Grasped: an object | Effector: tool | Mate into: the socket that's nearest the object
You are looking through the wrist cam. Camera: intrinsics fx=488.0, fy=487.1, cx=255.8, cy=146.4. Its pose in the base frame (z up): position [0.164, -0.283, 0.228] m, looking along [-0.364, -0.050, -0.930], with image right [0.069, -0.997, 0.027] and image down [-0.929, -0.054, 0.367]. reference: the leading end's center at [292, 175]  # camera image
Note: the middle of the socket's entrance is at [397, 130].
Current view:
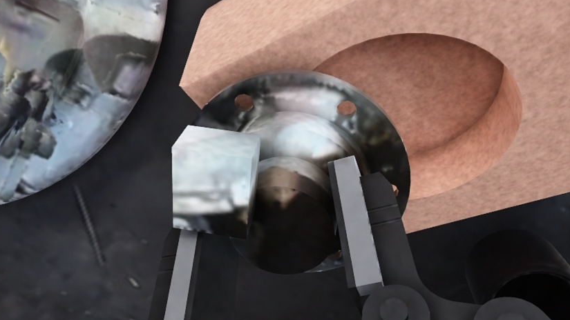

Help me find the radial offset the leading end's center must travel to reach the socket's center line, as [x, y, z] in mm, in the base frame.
[5.4, -32.6, 5.9]
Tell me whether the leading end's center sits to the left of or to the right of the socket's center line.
left
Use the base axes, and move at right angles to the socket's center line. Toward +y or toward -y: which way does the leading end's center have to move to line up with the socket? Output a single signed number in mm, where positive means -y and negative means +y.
32.6
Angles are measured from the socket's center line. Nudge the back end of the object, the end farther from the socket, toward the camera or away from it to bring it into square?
Away from it
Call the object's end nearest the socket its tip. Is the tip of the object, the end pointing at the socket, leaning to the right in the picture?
Yes
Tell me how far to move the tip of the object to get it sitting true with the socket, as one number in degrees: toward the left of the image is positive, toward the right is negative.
2°
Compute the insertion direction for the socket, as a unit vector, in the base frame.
[0.42, -0.09, -0.90]
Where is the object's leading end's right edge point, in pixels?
[409, 174]
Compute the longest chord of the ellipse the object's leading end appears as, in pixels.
226 px
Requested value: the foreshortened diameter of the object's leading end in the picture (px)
194 px
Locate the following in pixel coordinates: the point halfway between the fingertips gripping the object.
[279, 215]
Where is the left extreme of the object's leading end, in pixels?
[186, 177]
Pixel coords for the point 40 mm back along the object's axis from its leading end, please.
[274, 258]
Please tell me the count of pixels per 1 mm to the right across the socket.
3.2
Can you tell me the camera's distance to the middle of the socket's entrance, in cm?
16.6 cm
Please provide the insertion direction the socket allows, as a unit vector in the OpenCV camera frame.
[0.10, -0.71, 0.69]
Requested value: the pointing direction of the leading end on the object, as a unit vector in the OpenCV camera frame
[0.17, -0.45, 0.88]
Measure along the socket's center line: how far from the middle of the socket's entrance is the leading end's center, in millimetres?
18.7 mm
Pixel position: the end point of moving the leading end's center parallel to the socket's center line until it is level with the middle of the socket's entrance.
[295, 134]
